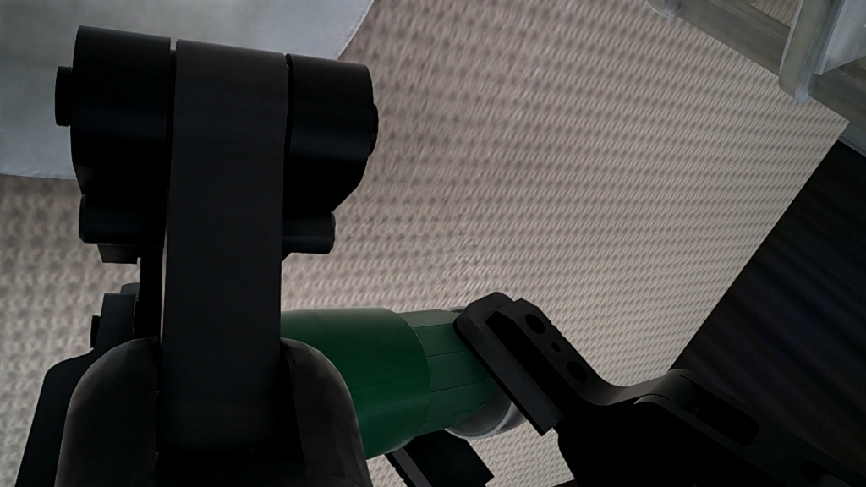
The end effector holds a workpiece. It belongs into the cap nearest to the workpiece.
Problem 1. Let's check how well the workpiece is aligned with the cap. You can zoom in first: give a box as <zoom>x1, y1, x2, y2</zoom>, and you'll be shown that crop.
<zoom>340, 247, 580, 487</zoom>
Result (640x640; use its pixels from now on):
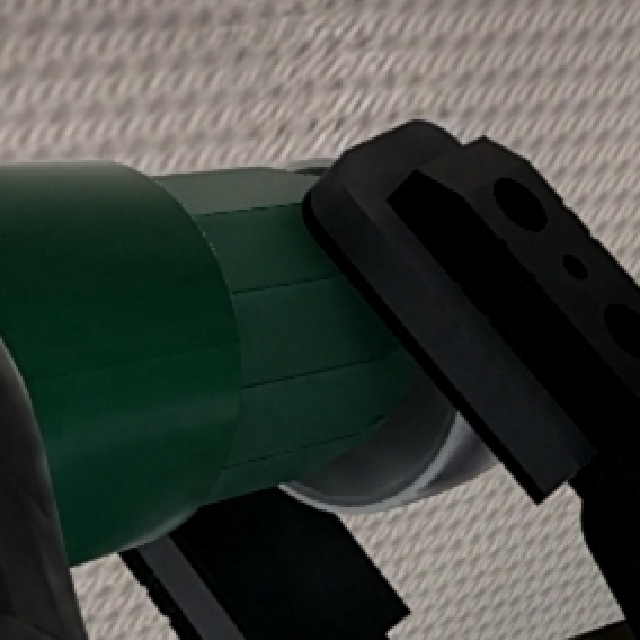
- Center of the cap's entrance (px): (328, 335)
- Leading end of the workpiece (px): (313, 311)
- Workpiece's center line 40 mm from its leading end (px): (35, 362)
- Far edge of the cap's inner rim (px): (216, 357)
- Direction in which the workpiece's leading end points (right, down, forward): [0.67, 0.00, 0.74]
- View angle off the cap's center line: 41°
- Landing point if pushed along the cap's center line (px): (323, 309)

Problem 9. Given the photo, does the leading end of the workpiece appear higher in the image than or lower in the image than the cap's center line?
Higher

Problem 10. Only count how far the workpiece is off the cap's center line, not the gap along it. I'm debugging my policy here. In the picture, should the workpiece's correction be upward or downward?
Downward

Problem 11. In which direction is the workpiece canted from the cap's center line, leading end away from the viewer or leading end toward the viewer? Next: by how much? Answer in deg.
0°
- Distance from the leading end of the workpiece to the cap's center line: 2.8 mm
